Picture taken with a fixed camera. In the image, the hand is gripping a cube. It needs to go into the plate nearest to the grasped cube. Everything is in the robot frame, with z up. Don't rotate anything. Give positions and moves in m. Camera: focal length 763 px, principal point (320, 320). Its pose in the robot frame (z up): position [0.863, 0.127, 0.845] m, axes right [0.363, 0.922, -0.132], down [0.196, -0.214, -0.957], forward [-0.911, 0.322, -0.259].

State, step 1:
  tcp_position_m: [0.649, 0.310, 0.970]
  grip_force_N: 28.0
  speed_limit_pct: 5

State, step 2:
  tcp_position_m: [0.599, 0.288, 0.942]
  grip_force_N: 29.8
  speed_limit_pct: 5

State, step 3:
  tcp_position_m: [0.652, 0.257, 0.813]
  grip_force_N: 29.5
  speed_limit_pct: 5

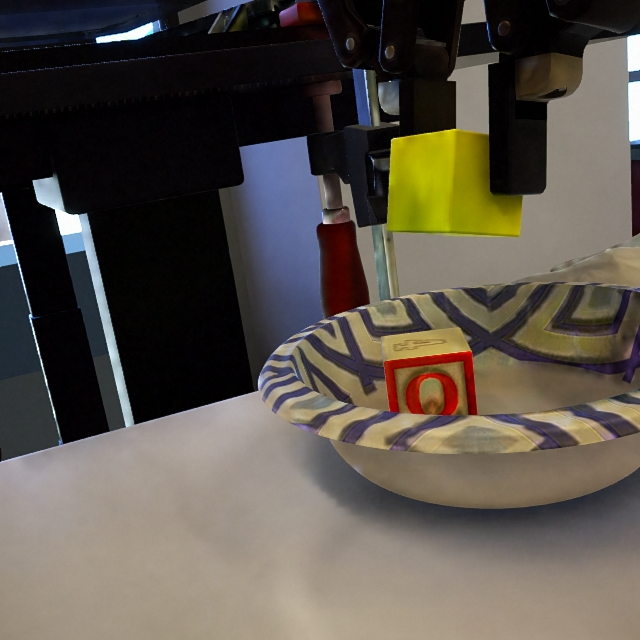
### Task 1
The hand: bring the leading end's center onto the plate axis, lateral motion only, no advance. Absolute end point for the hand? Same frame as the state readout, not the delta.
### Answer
[0.655, 0.265, 0.813]

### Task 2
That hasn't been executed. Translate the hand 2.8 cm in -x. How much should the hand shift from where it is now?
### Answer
[-0.028, 0.000, 0.000]
